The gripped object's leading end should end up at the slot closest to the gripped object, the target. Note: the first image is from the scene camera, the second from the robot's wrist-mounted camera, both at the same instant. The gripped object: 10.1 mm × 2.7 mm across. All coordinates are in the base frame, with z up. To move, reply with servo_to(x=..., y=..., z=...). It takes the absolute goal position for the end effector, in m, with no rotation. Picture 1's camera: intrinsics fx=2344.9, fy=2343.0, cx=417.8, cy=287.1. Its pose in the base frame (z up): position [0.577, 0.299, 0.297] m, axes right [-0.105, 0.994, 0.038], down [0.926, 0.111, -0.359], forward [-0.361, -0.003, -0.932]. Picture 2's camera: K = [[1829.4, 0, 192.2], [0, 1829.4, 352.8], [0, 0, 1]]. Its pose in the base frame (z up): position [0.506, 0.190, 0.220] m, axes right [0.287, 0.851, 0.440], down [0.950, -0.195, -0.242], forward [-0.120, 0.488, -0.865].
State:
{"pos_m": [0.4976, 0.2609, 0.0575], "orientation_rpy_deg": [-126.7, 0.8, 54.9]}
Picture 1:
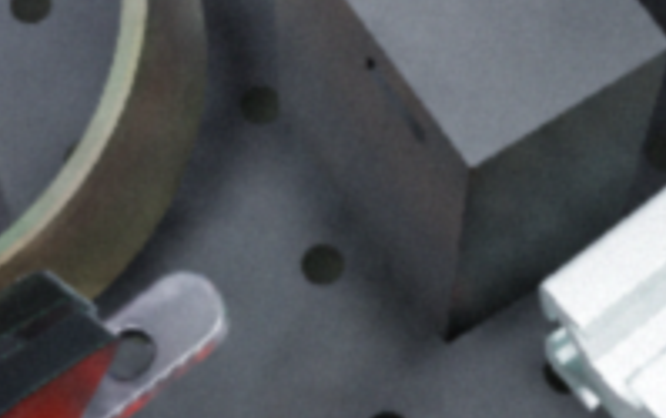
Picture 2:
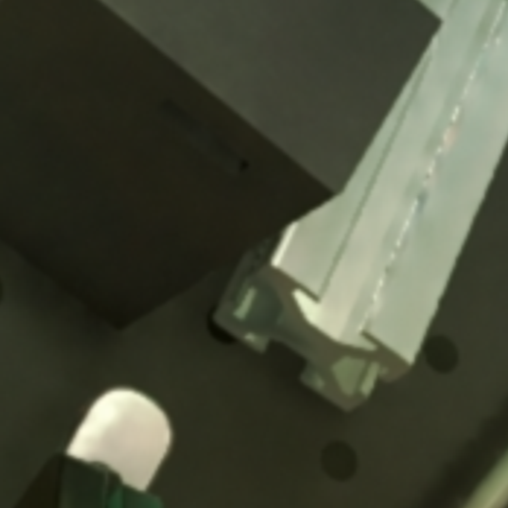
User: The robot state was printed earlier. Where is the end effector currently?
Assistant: [0.4976, 0.2609, 0.0575]
